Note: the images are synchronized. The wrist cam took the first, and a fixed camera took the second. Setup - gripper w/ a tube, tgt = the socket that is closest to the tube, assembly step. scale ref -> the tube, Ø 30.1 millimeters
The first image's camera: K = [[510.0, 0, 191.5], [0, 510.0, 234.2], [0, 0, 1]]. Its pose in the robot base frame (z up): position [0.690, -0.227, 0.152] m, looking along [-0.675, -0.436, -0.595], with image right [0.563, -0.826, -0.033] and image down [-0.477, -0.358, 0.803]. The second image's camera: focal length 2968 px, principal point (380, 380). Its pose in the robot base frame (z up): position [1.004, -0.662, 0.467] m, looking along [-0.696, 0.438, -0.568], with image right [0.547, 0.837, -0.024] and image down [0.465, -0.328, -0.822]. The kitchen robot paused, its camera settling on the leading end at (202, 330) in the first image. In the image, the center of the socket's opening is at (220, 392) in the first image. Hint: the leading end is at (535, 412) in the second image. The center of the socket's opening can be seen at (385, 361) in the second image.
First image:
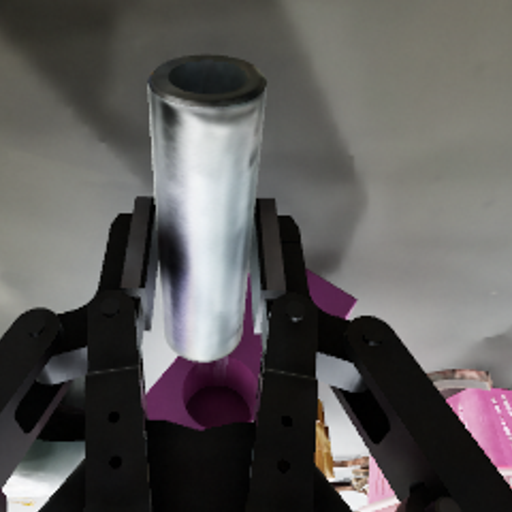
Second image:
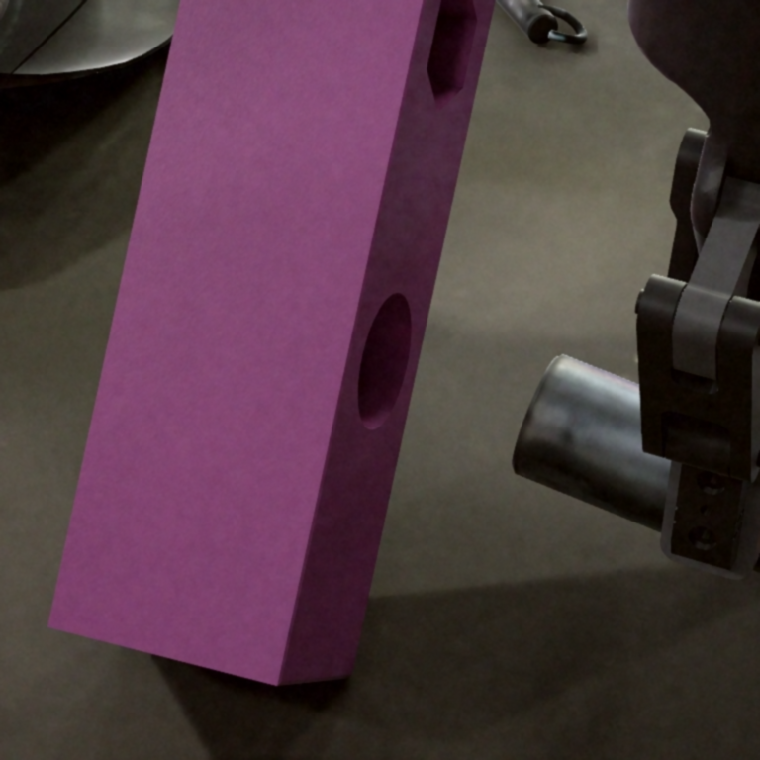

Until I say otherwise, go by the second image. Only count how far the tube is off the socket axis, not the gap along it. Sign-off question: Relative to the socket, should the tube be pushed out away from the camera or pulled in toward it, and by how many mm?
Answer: In toward the camera, 13.9 mm

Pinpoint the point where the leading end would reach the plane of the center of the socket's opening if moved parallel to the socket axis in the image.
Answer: (399, 383)

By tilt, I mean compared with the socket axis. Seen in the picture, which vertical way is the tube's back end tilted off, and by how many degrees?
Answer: Down, 10°

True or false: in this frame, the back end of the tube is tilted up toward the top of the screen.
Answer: False

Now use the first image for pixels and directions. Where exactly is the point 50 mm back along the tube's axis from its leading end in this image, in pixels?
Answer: (204, 231)

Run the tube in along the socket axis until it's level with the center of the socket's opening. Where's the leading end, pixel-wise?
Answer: (201, 365)

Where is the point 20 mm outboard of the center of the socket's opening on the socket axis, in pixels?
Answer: (223, 374)

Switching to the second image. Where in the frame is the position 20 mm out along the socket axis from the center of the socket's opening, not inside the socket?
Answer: (464, 378)

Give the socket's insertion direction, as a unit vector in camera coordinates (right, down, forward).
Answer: [-0.92, -0.20, 0.33]

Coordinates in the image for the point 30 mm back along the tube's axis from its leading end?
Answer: (654, 460)

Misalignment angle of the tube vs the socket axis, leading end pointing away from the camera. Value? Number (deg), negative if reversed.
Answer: -8

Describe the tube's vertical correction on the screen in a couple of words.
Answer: Move it up

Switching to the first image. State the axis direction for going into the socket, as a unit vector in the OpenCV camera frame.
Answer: [0.00, 0.60, 0.80]
